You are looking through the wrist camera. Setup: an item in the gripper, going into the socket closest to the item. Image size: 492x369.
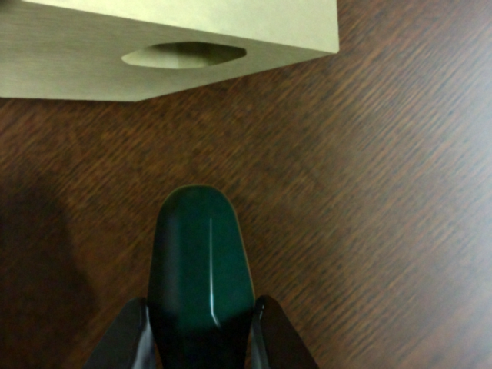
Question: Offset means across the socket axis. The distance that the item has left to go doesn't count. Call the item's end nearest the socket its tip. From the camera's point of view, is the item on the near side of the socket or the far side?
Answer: The far side.
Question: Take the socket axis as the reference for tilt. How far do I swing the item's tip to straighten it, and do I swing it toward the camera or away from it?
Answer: 4°, toward the camera
